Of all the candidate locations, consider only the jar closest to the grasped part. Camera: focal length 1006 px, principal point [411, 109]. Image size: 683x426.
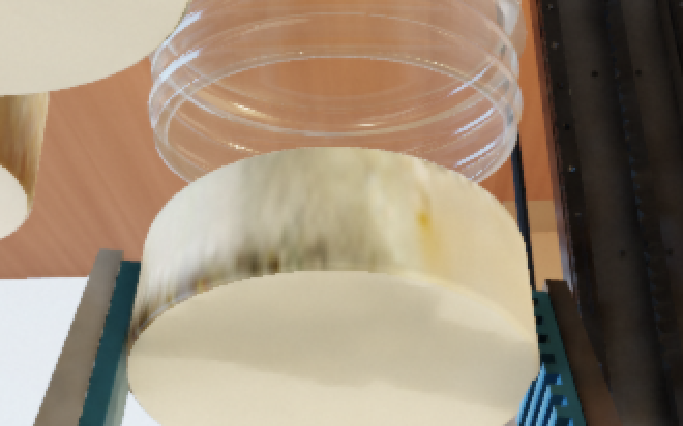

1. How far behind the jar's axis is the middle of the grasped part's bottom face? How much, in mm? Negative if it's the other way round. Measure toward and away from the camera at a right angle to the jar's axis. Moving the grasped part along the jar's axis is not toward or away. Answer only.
17
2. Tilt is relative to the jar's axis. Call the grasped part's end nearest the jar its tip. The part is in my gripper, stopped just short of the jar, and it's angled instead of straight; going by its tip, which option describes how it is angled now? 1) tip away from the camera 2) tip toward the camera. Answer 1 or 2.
1
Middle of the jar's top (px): [338, 146]
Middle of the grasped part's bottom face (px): [337, 269]
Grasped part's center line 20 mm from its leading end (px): [334, 382]
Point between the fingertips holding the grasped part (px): [334, 309]
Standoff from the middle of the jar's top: 14 mm
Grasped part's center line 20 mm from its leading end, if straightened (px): [338, 394]
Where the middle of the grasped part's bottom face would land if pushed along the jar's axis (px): [336, 191]
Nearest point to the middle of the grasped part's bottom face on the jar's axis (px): [338, 229]
